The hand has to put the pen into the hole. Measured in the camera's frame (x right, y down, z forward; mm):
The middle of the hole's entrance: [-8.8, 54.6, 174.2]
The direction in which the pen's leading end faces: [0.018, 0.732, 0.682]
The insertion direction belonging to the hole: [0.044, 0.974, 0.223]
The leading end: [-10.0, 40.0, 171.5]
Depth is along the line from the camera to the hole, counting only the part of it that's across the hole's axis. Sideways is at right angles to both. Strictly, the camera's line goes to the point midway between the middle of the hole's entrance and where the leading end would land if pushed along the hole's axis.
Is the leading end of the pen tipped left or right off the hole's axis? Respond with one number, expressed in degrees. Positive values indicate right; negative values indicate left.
1
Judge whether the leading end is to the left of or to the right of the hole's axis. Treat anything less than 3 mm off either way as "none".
none
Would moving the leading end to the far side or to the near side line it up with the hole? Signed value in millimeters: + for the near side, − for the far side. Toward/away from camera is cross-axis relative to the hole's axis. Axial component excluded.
0.6
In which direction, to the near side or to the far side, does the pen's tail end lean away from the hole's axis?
near side
